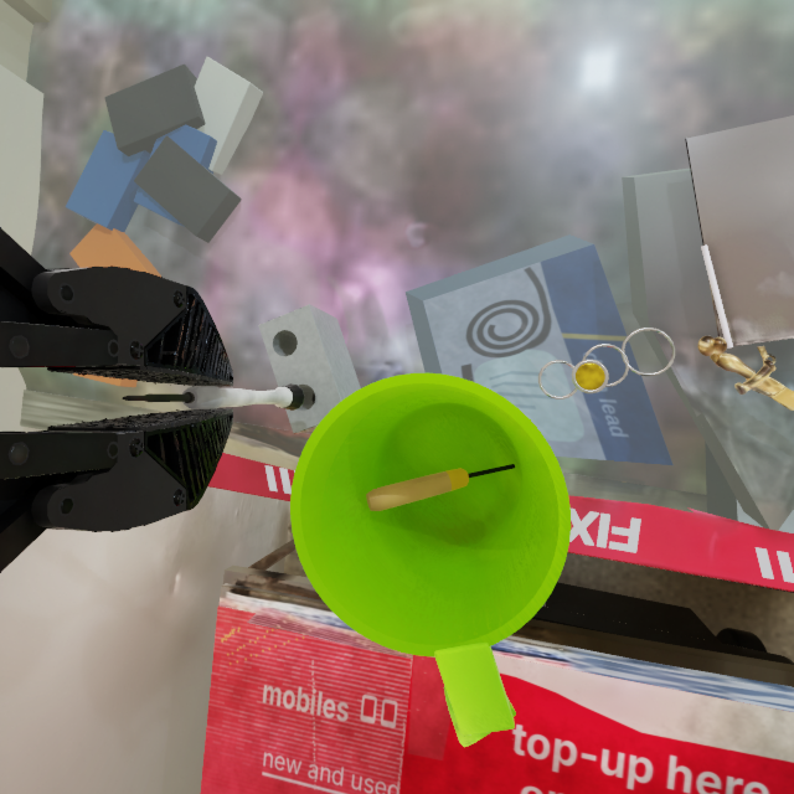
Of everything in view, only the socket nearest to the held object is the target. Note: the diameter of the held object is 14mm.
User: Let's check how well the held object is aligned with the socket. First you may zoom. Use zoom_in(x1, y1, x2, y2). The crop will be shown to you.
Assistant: zoom_in(240, 330, 370, 460)
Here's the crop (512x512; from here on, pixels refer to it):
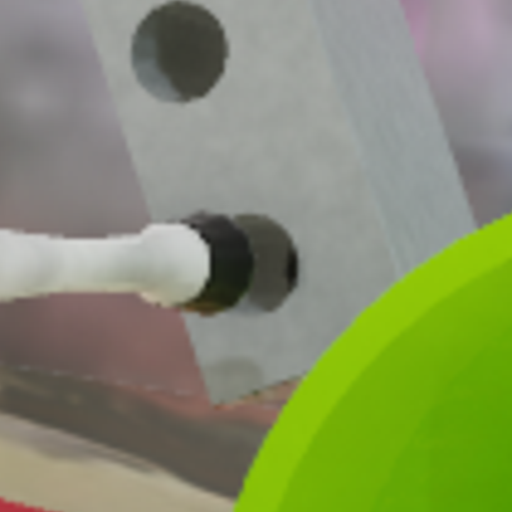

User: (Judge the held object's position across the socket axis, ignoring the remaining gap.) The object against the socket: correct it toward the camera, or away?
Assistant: away

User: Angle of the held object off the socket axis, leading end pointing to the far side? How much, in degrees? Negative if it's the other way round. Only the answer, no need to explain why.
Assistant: +1
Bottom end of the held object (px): (208, 263)
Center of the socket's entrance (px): (248, 265)
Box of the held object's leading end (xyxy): [159, 211, 258, 316]
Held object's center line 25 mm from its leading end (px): (131, 264)
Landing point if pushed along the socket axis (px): (277, 266)
